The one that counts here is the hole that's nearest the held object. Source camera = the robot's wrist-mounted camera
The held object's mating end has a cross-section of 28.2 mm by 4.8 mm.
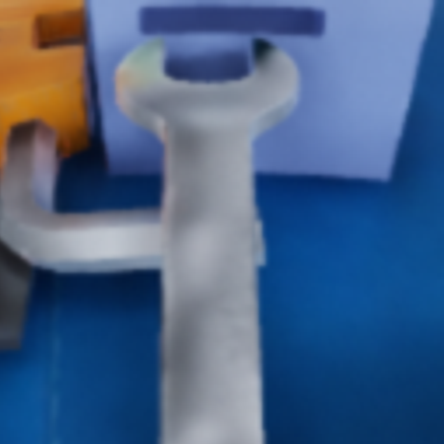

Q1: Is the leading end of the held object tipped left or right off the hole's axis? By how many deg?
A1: 0.6° right
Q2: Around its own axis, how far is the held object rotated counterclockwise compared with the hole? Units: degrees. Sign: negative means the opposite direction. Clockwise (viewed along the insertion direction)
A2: 0.0
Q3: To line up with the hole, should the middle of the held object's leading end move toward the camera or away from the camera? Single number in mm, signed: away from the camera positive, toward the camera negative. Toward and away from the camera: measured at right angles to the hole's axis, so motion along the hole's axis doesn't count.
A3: -5.0
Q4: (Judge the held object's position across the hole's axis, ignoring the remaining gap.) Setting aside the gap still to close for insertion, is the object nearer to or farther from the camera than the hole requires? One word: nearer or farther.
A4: farther
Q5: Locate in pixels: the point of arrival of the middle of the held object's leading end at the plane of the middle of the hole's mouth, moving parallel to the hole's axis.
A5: (207, 43)
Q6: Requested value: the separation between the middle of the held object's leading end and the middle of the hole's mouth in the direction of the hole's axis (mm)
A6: 0.3
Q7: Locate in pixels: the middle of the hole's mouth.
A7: (232, 19)
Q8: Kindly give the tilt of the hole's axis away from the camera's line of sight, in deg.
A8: 27.2
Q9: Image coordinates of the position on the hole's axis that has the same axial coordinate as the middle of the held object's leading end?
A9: (232, 20)
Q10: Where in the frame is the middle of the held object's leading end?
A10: (207, 44)
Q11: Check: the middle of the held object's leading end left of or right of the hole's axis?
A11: Left
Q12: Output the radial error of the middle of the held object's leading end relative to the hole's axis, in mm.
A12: 6.4
